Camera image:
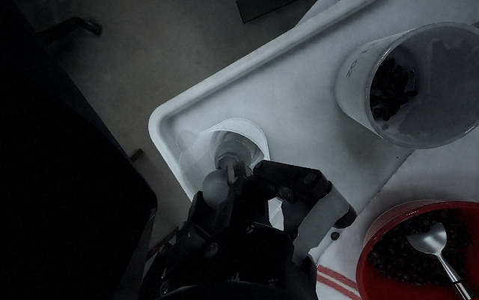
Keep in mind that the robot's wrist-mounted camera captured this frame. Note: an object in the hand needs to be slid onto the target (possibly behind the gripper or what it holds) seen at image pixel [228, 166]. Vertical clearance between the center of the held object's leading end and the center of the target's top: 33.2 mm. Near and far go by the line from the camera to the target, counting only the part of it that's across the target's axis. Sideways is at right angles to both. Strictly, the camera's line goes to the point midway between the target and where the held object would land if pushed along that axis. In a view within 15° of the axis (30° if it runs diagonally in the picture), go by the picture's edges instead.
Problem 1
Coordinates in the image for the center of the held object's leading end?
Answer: (221, 187)

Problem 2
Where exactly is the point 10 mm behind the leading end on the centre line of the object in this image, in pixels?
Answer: (221, 193)

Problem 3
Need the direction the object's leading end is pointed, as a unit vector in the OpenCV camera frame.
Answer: [-0.06, -0.31, 0.95]

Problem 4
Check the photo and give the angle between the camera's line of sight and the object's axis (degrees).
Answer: 27

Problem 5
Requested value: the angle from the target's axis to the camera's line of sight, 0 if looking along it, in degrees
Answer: 24

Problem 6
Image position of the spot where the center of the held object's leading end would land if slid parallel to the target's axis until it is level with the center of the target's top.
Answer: (229, 171)

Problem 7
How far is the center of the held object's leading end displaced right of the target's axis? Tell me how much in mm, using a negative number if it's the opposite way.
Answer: 2.2

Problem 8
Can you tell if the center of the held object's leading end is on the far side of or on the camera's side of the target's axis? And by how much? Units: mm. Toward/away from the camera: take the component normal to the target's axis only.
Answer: 3.8 mm to the far side
